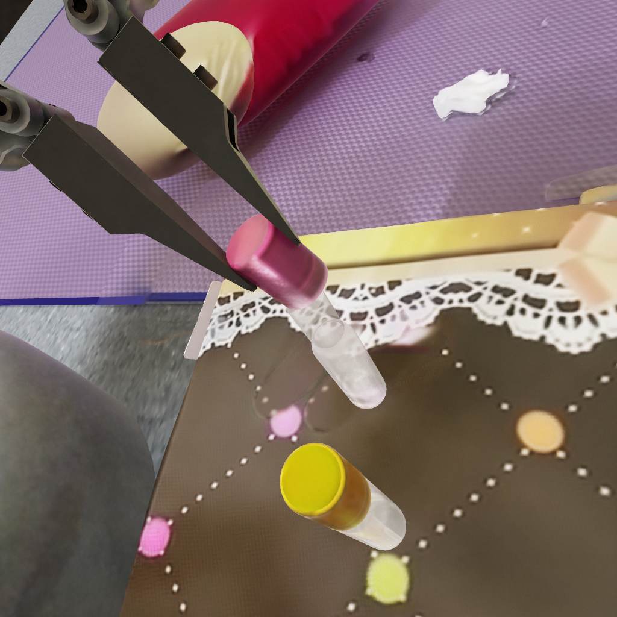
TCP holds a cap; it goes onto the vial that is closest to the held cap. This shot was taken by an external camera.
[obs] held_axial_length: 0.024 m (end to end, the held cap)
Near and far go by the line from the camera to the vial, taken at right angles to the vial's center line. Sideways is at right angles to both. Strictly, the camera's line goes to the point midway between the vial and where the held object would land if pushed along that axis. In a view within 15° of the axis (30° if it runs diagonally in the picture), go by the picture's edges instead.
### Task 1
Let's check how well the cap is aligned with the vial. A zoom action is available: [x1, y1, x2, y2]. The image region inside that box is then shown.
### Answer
[210, 210, 350, 350]
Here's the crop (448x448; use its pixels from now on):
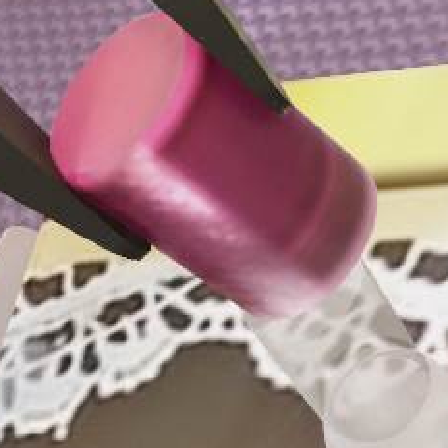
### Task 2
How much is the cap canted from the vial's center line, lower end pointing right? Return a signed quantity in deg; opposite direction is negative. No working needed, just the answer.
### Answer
15
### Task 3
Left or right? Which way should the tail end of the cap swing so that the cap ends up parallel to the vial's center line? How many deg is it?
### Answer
15 degrees right
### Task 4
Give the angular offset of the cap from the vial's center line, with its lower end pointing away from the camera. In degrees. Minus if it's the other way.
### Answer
-11
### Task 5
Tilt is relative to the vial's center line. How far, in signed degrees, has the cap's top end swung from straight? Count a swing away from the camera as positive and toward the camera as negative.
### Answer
+11°
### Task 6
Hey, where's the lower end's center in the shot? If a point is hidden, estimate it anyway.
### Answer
(302, 237)
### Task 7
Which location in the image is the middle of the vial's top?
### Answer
(299, 283)
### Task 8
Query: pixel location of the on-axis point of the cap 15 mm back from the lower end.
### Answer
(189, 149)
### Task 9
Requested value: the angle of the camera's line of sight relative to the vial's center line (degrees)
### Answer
39
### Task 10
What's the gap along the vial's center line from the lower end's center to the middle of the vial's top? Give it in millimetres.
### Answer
6.3 mm
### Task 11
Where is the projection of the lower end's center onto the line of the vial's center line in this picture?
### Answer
(274, 246)
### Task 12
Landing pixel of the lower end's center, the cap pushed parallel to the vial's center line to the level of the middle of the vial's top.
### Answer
(327, 274)
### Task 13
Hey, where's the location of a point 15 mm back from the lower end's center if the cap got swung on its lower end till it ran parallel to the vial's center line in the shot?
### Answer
(236, 137)
